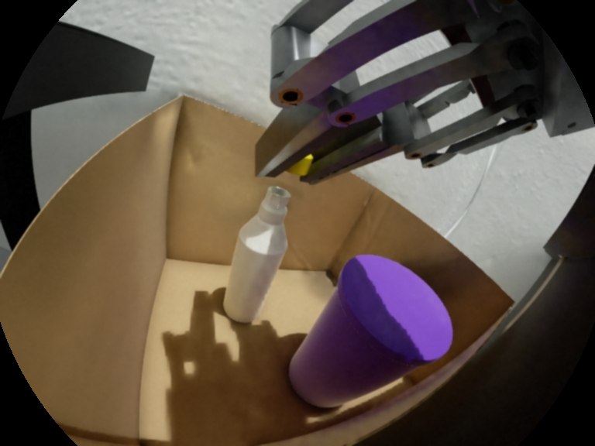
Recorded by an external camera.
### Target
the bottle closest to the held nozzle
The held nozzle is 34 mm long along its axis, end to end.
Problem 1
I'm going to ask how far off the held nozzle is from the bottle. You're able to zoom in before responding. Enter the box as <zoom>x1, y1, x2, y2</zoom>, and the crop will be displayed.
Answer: <zoom>240, 130, 340, 230</zoom>
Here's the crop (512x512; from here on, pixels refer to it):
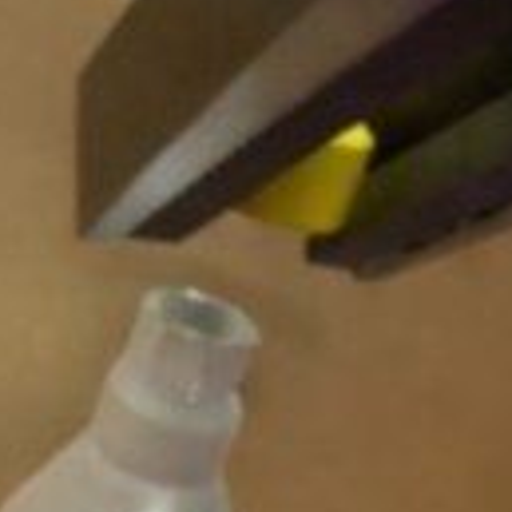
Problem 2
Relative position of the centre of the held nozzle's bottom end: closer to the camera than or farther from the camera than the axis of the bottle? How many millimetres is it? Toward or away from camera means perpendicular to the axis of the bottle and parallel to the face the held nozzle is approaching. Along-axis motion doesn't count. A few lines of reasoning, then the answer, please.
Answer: Bottom at [258, 198], bottle at [201, 315]
Gap along the axis ≈ 17.5 mm
Pushed straight on, it lands at [211, 331]
Its miss has a component of 12.0 px closer to the camera
Scale that way ≈ 2.96 px/mm
Offset = 12.0 / 2.96 = 4.1 mm
So: 4.1 mm closer
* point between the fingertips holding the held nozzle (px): [246, 174]
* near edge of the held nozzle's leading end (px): [251, 220]
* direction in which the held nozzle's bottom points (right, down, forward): [-0.35, 0.82, 0.46]
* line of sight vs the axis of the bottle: 69 degrees
